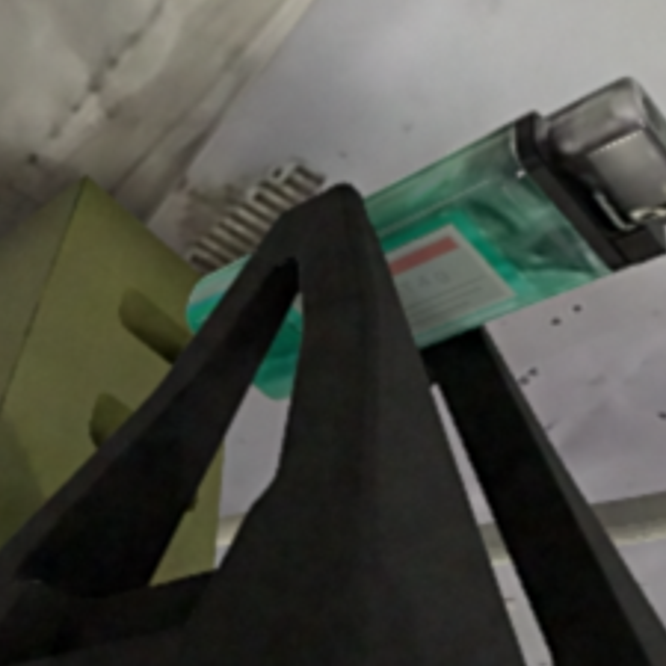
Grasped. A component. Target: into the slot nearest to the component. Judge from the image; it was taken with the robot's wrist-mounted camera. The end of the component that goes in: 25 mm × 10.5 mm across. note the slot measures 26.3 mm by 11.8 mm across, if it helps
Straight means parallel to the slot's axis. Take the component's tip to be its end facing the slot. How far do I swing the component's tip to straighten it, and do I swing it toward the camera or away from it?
12°, toward the camera
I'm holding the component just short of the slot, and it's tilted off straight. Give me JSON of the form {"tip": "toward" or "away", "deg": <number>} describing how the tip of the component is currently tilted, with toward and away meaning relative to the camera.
{"tip": "away", "deg": 12}
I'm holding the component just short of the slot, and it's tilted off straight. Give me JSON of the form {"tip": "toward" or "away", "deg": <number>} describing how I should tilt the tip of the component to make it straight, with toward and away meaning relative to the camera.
{"tip": "toward", "deg": 12}
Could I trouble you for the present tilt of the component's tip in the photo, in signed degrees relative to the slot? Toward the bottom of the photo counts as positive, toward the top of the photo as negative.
-7°
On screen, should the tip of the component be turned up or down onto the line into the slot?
down
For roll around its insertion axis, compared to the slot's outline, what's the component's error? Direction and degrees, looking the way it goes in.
Clockwise 3°
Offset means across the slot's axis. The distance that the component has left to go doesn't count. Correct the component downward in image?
Yes
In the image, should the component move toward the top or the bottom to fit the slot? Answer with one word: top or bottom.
bottom
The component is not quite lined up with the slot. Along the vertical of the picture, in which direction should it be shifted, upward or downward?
Downward
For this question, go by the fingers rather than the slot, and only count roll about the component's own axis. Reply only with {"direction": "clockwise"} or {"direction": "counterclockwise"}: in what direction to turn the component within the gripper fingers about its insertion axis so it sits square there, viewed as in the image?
{"direction": "counterclockwise"}
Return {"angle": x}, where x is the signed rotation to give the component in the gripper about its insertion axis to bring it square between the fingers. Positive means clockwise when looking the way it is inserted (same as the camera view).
{"angle": -6}
